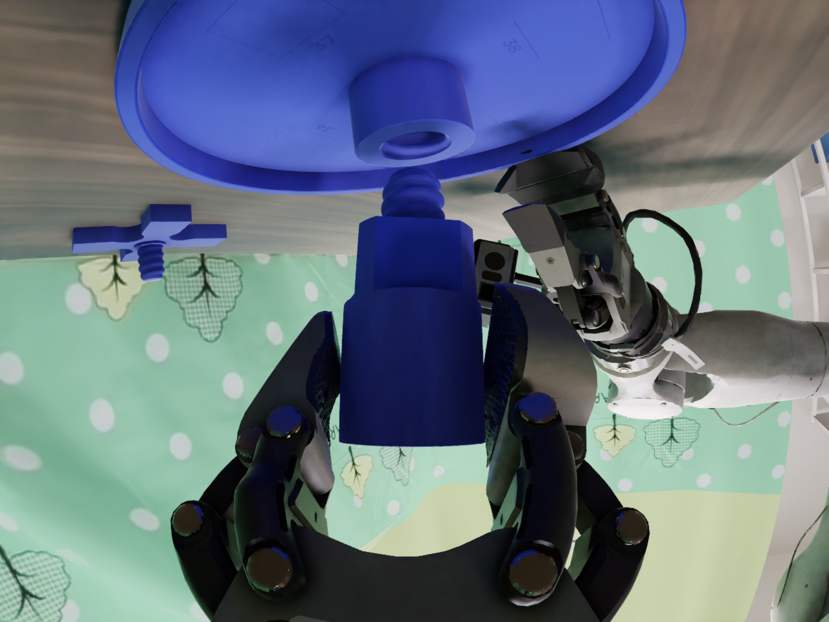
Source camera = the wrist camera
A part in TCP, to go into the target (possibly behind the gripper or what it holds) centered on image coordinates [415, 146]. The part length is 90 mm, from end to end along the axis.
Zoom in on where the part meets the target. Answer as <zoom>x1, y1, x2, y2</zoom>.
<zoom>170, 70, 540, 440</zoom>
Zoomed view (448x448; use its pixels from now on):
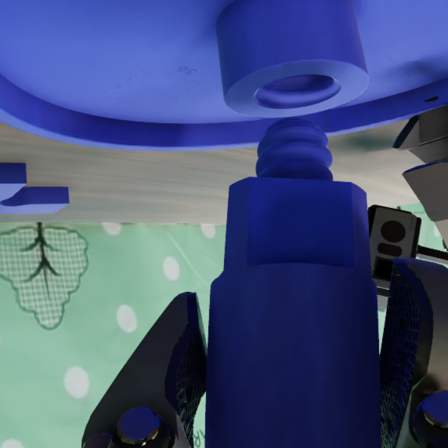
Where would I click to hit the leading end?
(294, 133)
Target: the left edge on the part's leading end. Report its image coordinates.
(264, 135)
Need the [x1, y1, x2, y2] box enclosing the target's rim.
[254, 75, 340, 108]
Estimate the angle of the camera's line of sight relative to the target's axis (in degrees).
68°
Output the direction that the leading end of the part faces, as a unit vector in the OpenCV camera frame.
[0.00, -0.96, 0.29]
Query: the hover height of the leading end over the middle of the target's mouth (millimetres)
11.4 mm
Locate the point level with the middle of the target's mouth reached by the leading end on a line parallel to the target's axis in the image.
(288, 98)
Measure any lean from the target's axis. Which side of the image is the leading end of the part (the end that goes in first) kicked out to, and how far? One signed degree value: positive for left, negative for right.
-7°
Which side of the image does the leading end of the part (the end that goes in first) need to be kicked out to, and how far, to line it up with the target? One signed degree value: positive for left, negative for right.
7°
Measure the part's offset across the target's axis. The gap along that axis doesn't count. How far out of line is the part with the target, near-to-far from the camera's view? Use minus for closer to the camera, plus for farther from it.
+3.5 mm
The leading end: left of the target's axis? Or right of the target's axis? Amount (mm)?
Left, 2.9 mm
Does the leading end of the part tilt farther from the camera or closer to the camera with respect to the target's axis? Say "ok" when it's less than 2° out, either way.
Farther
